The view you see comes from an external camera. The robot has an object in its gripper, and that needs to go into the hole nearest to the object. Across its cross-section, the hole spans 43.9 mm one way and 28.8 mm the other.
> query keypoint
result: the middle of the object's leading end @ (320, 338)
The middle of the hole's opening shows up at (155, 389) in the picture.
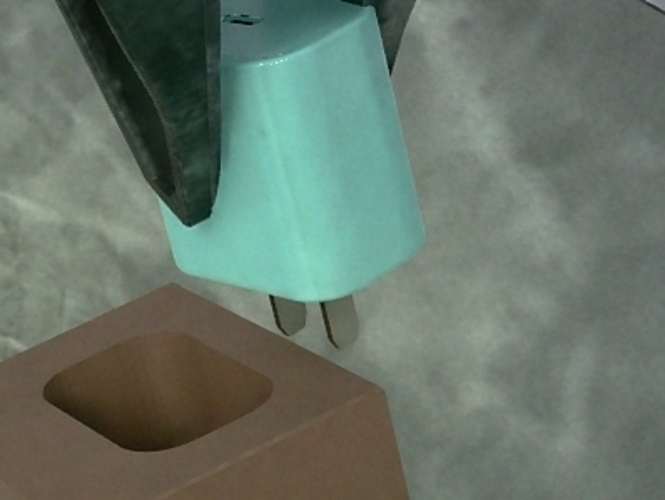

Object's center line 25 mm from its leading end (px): (287, 204)
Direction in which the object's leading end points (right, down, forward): [0.24, 0.87, 0.44]
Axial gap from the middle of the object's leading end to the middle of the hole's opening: 3 mm
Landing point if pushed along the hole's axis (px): (323, 351)
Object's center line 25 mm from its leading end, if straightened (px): (288, 204)
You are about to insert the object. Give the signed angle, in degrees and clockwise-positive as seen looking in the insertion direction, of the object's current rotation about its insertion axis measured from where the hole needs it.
-12°
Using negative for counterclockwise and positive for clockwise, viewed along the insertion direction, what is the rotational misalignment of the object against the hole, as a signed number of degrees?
-12°
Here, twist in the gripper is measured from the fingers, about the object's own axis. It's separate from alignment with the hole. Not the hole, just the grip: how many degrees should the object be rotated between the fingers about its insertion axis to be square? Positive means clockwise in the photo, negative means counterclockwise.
11°
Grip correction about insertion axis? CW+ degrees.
+11°
